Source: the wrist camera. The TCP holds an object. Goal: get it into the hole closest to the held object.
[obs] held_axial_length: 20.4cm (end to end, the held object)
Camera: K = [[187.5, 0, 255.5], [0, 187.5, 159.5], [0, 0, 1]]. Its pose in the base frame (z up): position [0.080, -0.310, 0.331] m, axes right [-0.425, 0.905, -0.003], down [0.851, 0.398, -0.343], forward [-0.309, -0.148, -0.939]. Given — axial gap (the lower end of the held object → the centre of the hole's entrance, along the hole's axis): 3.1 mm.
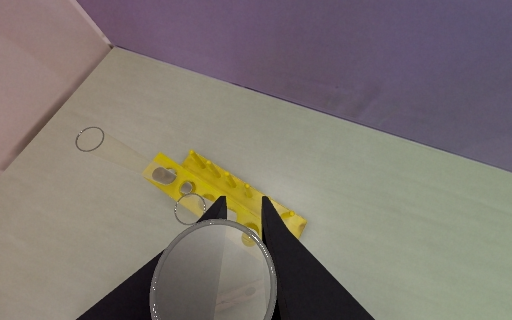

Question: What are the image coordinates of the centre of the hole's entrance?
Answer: (250, 232)

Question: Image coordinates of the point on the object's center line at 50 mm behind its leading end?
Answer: (248, 239)

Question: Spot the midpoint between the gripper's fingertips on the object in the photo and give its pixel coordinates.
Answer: (244, 204)

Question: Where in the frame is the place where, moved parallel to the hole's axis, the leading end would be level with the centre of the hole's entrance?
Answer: (250, 237)

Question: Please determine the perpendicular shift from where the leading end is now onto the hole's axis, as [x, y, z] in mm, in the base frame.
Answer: [-4.8, -2.5, 0.0]

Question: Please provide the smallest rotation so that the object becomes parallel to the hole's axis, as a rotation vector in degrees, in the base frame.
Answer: [0, 1, 0]

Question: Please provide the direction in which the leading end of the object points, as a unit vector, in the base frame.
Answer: [0.01, 0.00, -1.00]

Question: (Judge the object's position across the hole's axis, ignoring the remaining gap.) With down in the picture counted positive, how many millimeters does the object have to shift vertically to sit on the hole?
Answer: -5.4 mm

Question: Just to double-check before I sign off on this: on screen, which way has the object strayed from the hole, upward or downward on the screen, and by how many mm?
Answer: Downward, 5.4 mm

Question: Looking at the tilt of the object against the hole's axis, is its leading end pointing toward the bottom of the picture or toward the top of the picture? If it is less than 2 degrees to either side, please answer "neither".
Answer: neither

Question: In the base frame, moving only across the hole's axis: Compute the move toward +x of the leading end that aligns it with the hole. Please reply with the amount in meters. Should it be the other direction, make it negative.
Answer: -0.0048
